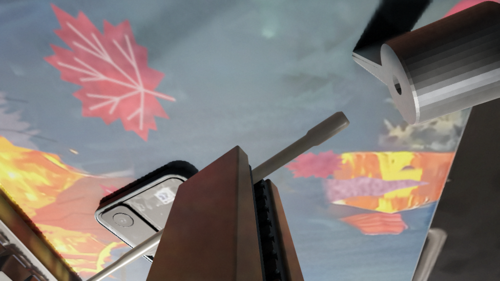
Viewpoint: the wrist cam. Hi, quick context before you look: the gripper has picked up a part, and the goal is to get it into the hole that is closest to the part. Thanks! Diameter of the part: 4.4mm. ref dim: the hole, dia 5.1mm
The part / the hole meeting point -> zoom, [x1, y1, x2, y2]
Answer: [220, 0, 500, 280]
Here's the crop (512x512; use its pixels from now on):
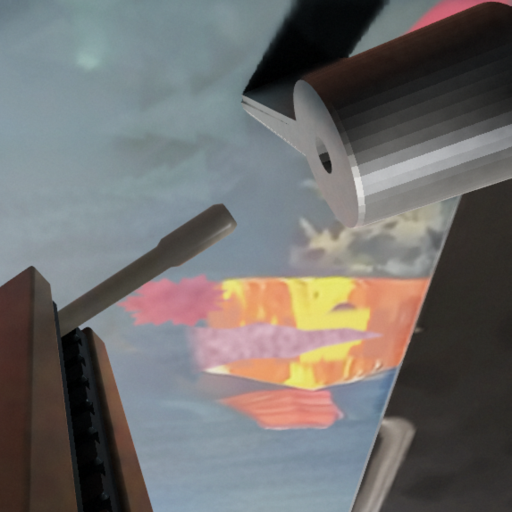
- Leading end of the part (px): (229, 213)
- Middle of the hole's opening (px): (323, 155)
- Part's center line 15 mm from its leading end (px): (132, 276)
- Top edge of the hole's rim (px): (316, 135)
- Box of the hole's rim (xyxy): [315, 136, 331, 173]
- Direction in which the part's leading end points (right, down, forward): [0.80, -0.55, -0.24]
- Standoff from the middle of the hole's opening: 12.9 mm
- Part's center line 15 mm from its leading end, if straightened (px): (120, 252)
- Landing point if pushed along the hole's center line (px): (335, 176)

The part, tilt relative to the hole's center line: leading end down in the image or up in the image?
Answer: Up

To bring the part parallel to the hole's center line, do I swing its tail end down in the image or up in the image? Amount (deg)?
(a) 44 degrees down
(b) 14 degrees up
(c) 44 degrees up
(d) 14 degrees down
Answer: b

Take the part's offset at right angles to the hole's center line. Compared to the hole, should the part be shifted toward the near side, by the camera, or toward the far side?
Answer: Toward the far side, 1.7 mm.

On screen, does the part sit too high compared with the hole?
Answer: No

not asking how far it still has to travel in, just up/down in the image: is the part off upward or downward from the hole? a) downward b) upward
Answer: a

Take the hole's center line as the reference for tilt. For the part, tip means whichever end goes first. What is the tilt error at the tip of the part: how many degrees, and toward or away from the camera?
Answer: 2° away from the camera

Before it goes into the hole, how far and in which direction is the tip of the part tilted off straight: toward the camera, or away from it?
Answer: 2° away from the camera
